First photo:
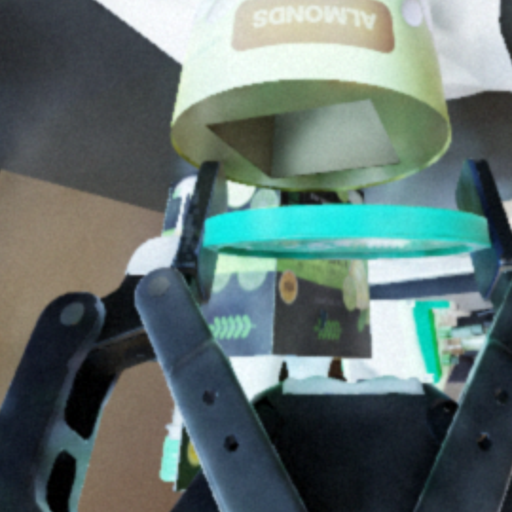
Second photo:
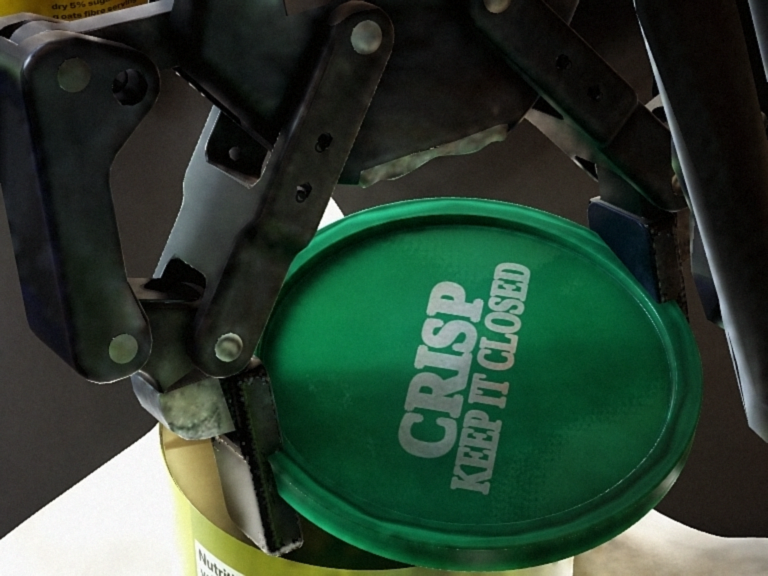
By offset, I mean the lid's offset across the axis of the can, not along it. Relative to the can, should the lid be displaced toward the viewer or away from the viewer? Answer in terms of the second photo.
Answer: Away from the viewer
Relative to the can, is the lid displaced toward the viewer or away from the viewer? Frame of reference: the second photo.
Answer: Toward the viewer
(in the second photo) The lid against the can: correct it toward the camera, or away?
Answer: away
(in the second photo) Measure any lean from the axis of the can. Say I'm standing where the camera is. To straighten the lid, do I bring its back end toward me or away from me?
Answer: Away
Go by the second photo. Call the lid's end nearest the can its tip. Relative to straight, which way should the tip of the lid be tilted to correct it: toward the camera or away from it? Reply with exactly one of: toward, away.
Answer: toward
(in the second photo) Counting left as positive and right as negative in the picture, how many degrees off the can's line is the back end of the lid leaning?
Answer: -3°
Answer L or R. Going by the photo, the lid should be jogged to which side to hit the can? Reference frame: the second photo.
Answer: L
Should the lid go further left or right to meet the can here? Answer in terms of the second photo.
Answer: left
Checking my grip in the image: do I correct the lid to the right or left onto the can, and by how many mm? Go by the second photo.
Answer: Left, 18 mm
